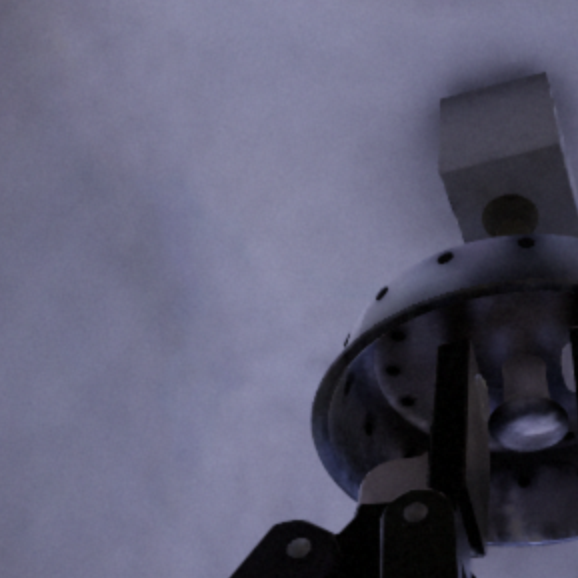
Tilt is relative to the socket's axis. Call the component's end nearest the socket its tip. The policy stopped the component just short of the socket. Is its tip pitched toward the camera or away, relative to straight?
Its tip is pitched toward the camera.

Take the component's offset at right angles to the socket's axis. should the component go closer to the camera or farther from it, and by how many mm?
closer to the camera, 2.1 mm
